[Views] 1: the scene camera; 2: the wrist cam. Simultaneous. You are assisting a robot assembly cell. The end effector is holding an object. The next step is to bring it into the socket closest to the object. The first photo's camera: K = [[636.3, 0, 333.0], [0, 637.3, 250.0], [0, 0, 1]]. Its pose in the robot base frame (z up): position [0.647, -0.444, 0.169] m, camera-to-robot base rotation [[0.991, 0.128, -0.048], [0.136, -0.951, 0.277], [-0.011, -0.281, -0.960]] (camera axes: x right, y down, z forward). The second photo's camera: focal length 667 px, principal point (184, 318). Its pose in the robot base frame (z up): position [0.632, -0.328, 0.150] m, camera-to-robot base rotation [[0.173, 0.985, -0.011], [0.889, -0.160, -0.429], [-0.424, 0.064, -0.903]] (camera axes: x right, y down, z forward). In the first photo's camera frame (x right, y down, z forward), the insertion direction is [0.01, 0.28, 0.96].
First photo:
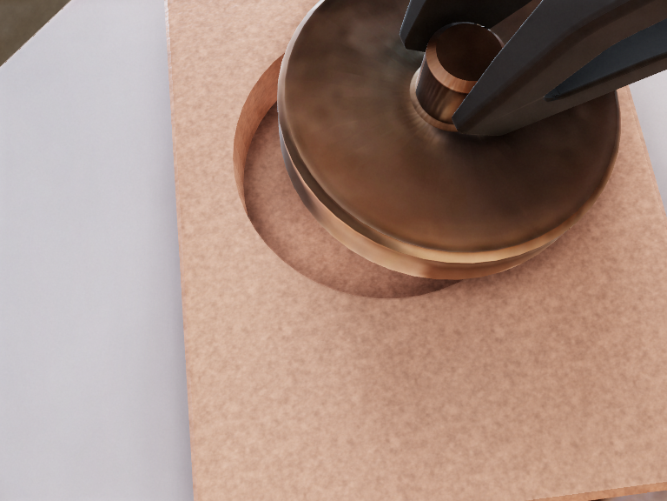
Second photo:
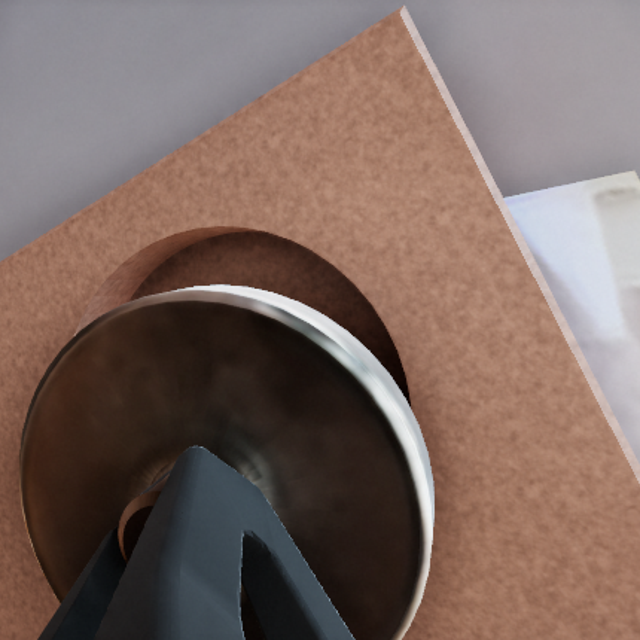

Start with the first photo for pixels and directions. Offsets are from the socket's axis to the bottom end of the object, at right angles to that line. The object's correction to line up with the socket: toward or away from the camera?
Toward

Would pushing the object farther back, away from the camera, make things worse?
Yes

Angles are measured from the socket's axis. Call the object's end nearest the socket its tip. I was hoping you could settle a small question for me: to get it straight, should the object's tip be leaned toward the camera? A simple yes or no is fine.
No

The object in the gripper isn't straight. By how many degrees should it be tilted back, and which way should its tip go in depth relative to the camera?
3°, tip away from the camera

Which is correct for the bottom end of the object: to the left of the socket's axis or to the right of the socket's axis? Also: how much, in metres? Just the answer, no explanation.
Right, 0.010 m

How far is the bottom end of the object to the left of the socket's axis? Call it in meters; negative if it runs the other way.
-0.010

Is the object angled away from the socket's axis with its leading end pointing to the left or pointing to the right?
Left

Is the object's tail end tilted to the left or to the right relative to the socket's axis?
Right

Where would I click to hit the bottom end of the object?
(437, 128)

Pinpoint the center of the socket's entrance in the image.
(384, 149)

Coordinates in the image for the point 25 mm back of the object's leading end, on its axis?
(466, 60)

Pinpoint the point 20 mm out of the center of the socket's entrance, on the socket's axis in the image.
(391, 106)

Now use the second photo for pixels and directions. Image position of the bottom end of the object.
(225, 480)

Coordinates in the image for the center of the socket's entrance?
(218, 412)

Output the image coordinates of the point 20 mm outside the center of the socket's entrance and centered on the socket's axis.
(171, 436)

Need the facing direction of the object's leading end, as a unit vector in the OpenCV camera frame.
[0.38, -0.11, 0.92]

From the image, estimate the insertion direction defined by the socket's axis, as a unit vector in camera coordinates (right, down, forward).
[0.42, -0.06, 0.90]

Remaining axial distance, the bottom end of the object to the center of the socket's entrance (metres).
0.008 m

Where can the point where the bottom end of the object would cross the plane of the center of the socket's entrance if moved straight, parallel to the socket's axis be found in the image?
(241, 468)

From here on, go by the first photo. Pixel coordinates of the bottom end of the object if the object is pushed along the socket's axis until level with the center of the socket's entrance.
(432, 144)

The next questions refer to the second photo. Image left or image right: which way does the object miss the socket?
Image right
